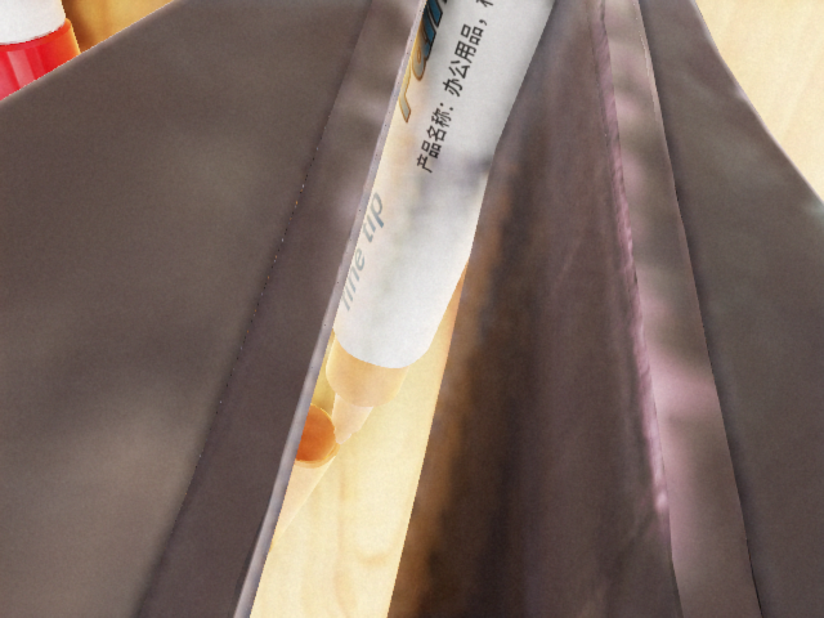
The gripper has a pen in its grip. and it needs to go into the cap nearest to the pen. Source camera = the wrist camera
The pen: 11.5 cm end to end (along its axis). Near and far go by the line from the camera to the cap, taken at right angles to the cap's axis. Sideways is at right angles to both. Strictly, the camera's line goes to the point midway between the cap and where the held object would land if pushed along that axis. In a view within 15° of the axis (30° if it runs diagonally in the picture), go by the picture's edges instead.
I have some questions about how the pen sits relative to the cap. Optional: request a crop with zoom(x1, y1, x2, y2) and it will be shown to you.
zoom(150, 268, 500, 618)
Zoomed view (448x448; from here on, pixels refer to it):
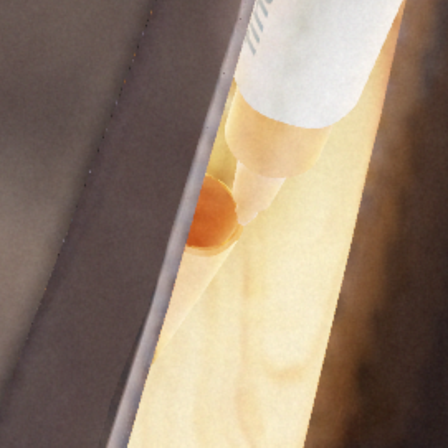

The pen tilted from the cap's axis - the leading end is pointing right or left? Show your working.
Leading end at (242, 221)
30 mm back along its center line: (311, 36)
If it were straight, that would be at (361, 38)
The difference has a component of 43.8 px left
At about 10.69 px/mm, that's 43.8 / 10.69 = 4.1 mm
Its tail end leans asin(4.1 / 30) = 8° that way, so its leading end points right
Final answer: right

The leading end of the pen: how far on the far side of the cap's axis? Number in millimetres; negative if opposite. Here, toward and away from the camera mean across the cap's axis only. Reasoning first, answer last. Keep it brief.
Leading end at (242, 221), cap at (193, 207)
Gap along the axis ≈ 4.7 mm
Pushed straight in, it lands at (226, 245)
Its miss has a component of 14.6 px towards the camera
Scale that way ≈ 6.64 px/mm
Offset = 14.6 / 6.64 = 2.2 mm
Final answer: -2.2

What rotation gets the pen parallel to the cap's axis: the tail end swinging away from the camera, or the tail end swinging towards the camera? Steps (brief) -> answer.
If it were straight, the pen would be seen about 43° from end-on
It's seen about 37° from end-on
Its tail end leans 43 - 37 = 6° towards the camera, so its leading end points away from the camera
Final answer: away
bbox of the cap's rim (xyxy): [148, 170, 237, 247]
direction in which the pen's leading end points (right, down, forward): [-0.27, 0.68, 0.69]
